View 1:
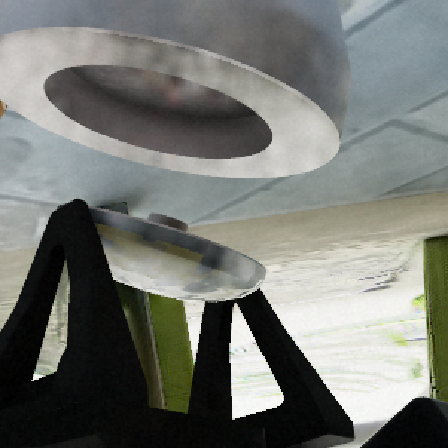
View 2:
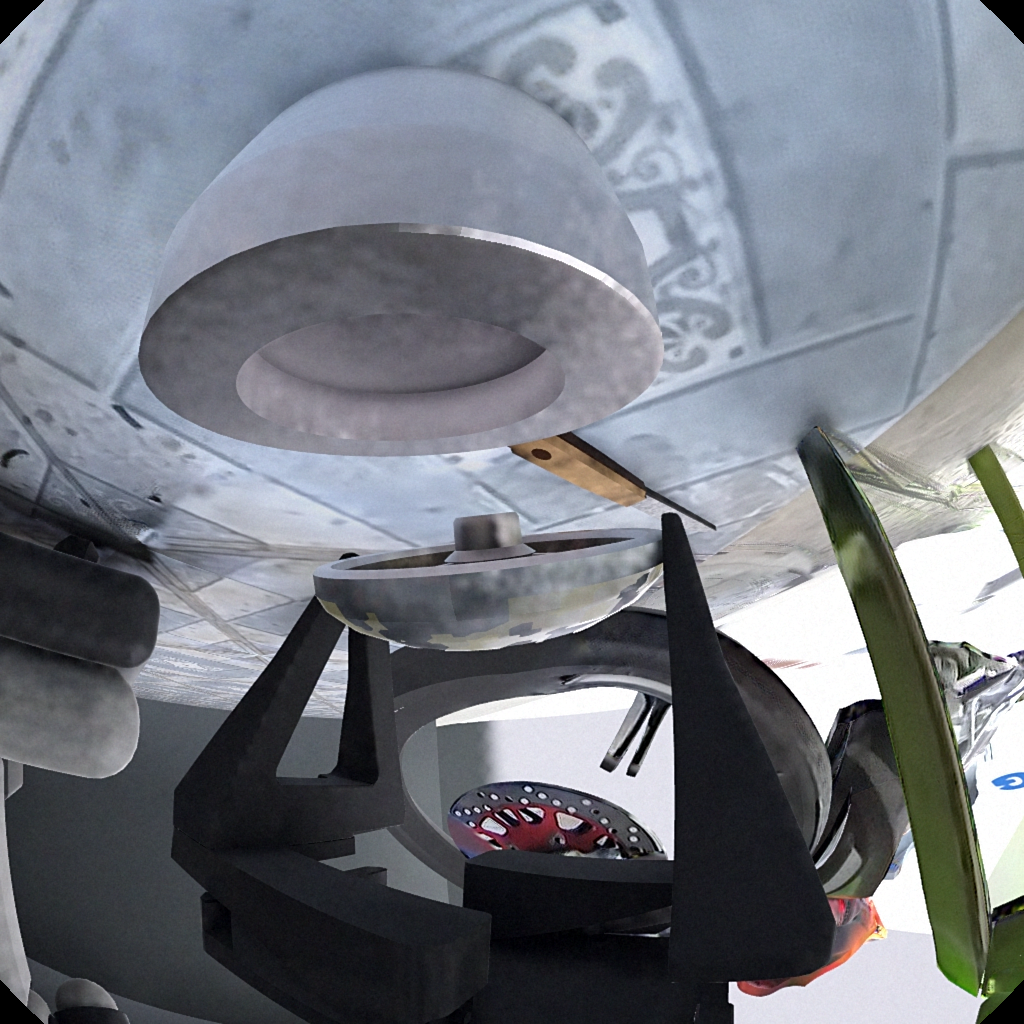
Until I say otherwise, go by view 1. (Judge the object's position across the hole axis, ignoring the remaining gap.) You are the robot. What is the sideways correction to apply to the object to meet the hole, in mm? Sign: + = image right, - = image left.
-11 mm
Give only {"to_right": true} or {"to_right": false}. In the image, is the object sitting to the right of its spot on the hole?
{"to_right": true}
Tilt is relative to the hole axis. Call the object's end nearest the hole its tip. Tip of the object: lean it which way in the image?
Left
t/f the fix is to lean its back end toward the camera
true
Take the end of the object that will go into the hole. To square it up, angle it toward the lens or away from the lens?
Away from the lens
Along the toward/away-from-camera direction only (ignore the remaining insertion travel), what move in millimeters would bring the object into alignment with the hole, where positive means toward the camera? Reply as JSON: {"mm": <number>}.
{"mm": 16}
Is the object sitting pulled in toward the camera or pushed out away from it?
Pushed out away from the camera, 16 mm.
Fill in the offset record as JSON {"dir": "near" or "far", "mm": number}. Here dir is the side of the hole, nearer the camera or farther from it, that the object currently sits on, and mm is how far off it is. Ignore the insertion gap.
{"dir": "far", "mm": 16}
